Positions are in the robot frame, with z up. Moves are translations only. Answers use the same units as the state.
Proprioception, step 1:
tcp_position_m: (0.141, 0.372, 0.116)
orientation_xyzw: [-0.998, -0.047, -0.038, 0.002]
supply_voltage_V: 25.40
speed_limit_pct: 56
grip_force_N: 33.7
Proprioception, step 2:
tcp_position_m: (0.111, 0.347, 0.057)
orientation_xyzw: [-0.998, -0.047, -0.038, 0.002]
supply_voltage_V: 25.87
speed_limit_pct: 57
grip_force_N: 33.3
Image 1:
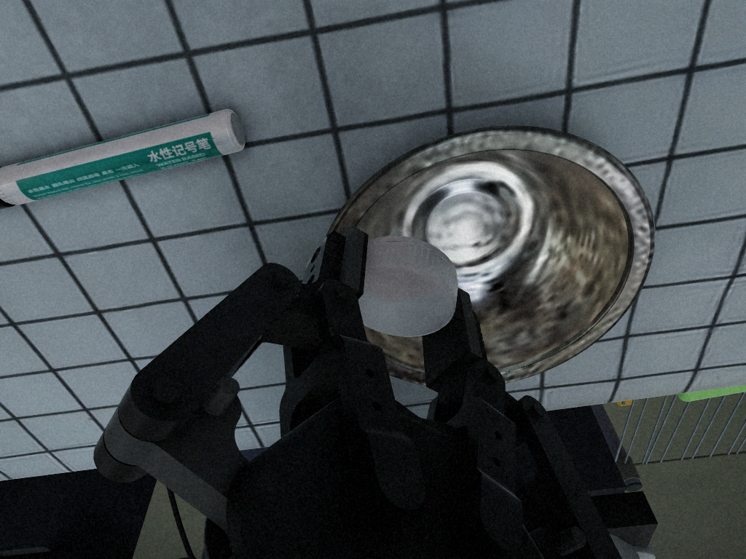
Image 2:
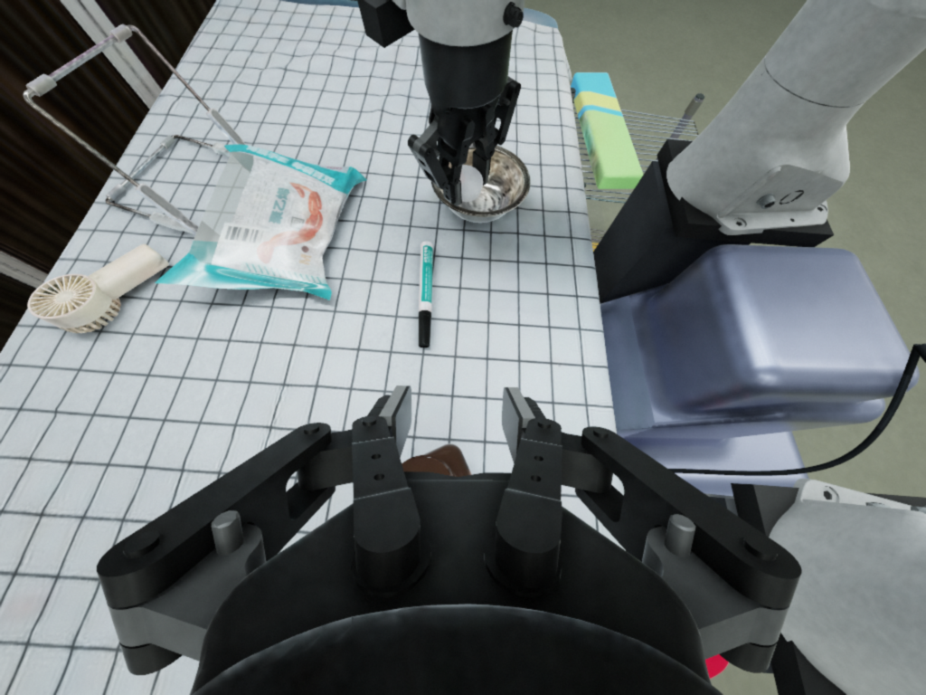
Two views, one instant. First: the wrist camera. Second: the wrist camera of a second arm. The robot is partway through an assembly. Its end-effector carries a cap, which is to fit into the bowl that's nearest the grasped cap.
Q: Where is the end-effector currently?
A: (0.111, 0.347, 0.057)
